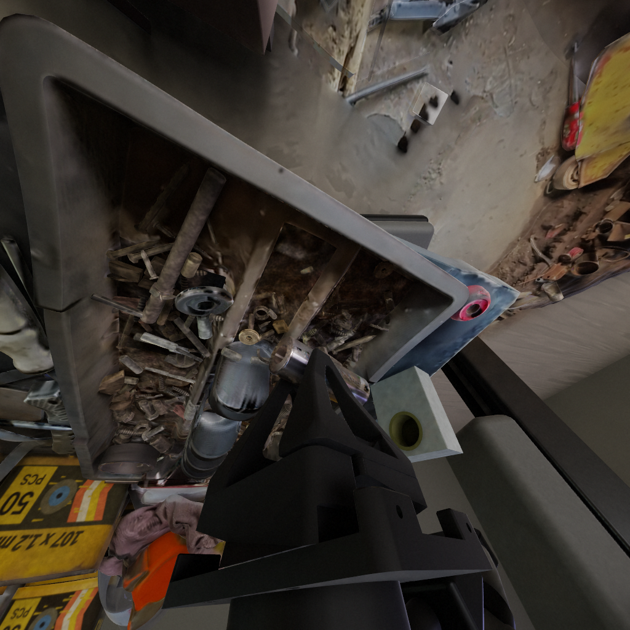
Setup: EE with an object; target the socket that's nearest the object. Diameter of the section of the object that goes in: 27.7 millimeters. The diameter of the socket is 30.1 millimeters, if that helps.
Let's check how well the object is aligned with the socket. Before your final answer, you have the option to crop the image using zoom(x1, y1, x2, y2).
zoom(250, 280, 470, 500)
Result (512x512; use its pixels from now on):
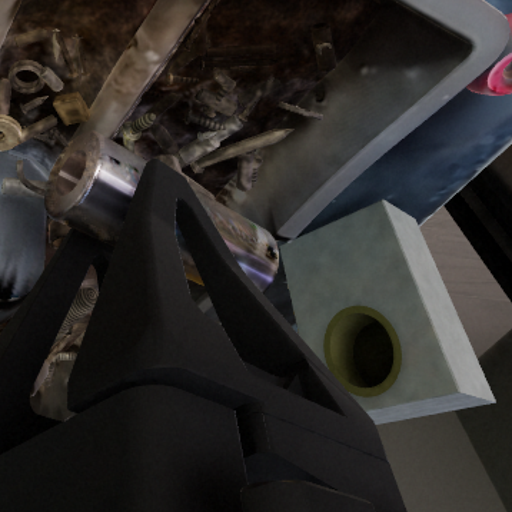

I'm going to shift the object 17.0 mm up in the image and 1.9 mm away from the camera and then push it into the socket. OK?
Not yet. That move goes the wrong way. Tilt the object's tail end 3.2° down in the image, pivoting on its leading end. Shift the object 17.0 mm down in the image and 1.9 mm away from the camera. Then guide it straight in.
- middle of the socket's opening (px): (360, 349)
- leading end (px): (249, 263)
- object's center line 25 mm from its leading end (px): (203, 240)
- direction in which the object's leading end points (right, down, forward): [0.73, 0.49, 0.48]
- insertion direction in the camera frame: [0.75, 0.44, 0.49]
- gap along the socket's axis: 84.4 mm
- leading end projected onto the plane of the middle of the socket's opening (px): (371, 310)
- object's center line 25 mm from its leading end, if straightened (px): (201, 244)
